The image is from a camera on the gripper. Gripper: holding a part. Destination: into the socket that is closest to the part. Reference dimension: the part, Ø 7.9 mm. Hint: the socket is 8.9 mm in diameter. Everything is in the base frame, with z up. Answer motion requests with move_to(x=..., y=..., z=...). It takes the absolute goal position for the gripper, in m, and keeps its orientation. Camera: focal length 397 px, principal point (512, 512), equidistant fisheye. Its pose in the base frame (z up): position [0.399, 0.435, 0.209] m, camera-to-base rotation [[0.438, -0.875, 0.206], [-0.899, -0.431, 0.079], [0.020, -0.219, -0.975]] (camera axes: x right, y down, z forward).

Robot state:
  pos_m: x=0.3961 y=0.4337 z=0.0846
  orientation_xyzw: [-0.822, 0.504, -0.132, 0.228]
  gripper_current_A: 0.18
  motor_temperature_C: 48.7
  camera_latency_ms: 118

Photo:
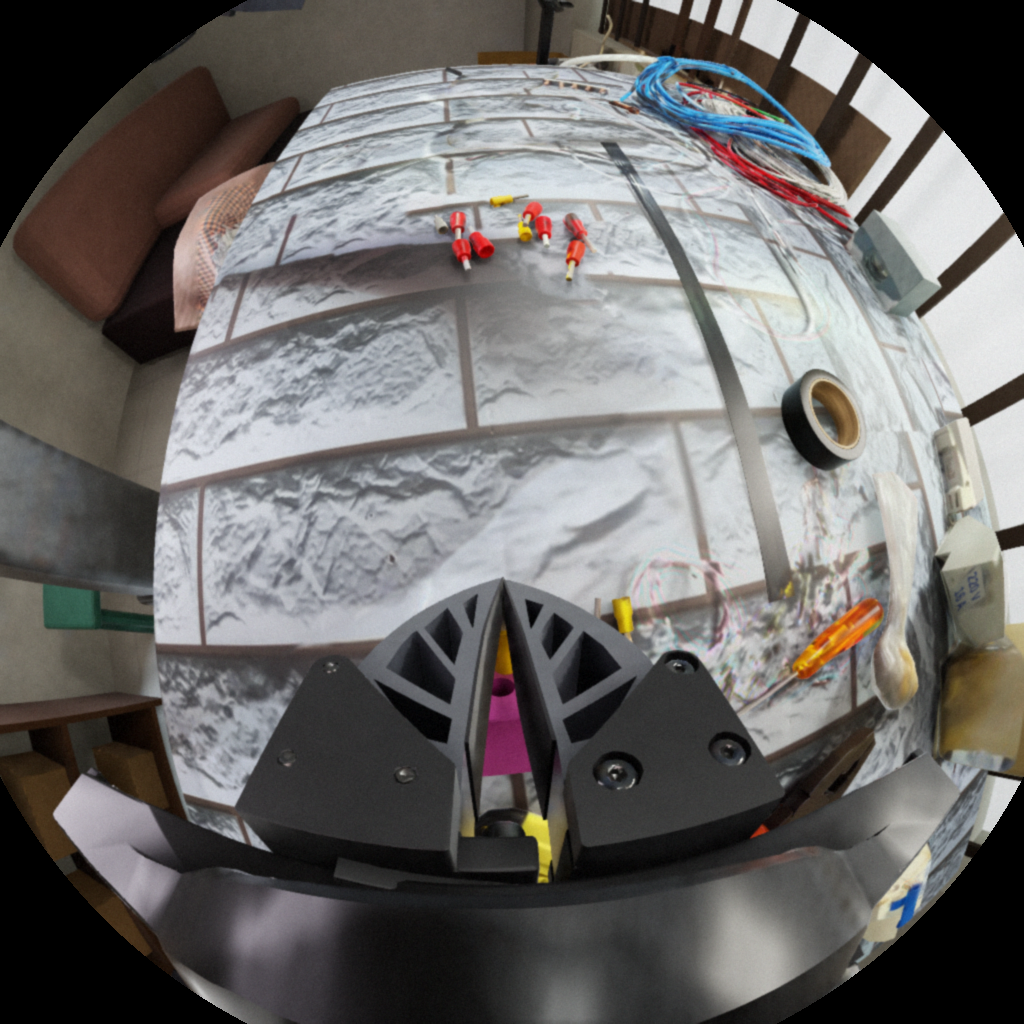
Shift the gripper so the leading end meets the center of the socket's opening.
move_to(x=0.3908, y=0.4329, z=0.0920)
